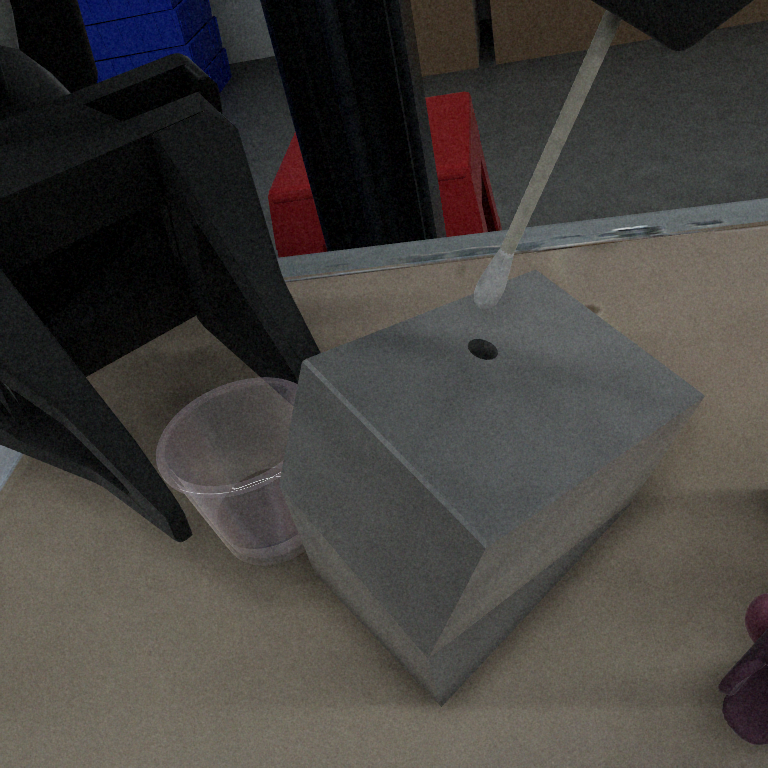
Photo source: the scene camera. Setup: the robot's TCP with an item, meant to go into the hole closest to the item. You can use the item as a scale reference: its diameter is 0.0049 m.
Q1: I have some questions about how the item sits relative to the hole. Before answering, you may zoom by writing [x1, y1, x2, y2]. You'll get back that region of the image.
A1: [290, 110, 620, 440]
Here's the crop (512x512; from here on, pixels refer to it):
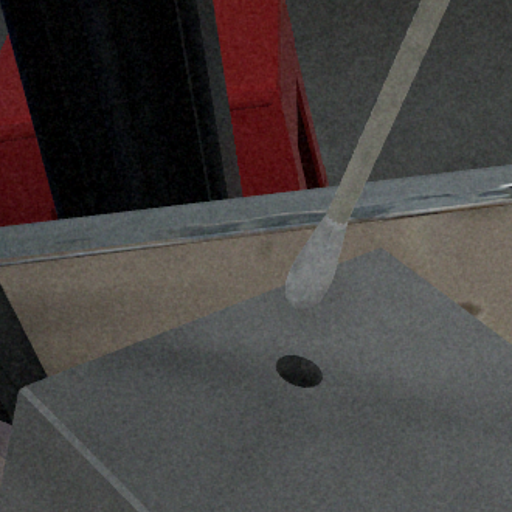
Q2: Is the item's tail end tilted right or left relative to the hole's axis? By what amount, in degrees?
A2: 3 degrees right
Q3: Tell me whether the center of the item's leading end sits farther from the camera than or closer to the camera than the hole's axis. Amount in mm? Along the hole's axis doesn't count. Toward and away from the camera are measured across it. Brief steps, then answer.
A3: Leading end at [296, 307], hole at [299, 371]
Gap along the axis ≈ 11.6 mm
Pushed straight in, it lands at [269, 379]
Its miss has a component of 18.8 px closer to the camera
Scale that way ≈ 4.83 px/mm
Offset = 18.8 / 4.83 = 3.9 mm
Final answer: 3.9 mm closer
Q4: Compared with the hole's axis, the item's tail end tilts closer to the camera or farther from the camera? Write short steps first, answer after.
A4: Leading end at [296, 307]
30 mm back along its center line: [393, 92]
If it were straight, that would be at [383, 76]
The difference has a component of 10.1 px closer to the camera
At about 4.12 px/mm, that's 10.1 / 4.12 = 2.5 mm
Its tail end leans asin(2.5 / 30) = 5° that way, so its leading end points farther from the camera
Final answer: closer
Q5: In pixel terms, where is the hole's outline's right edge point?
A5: [322, 379]
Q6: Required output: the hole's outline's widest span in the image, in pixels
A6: 49
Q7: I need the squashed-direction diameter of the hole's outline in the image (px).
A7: 29
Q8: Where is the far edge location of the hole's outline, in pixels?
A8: [304, 357]
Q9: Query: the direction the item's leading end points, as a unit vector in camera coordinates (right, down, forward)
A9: [-0.23, 0.64, 0.73]
